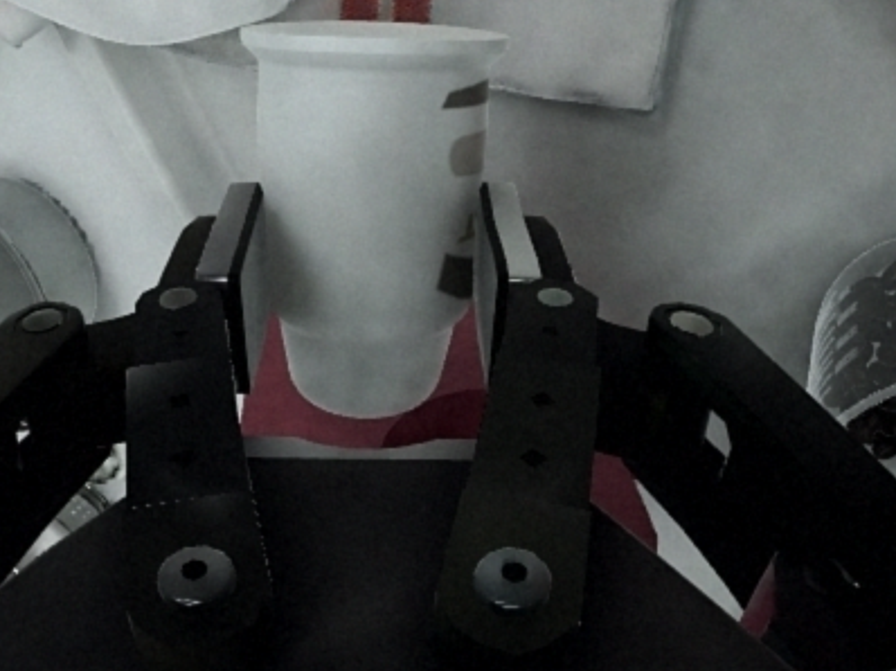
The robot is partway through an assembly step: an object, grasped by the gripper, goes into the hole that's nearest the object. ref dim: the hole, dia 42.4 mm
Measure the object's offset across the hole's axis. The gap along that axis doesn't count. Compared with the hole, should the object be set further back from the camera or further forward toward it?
Further back
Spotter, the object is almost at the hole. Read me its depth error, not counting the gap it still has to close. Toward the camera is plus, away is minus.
+12.7 mm
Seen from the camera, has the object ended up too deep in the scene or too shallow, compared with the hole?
Too shallow
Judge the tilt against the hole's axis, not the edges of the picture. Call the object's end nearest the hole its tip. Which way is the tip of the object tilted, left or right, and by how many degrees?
Left, 14 degrees
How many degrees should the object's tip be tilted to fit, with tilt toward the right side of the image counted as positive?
14°
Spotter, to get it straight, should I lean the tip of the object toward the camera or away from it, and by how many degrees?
Away from the camera, 5°
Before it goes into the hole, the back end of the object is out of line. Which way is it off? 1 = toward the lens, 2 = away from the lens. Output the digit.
2
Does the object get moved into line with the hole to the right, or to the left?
right
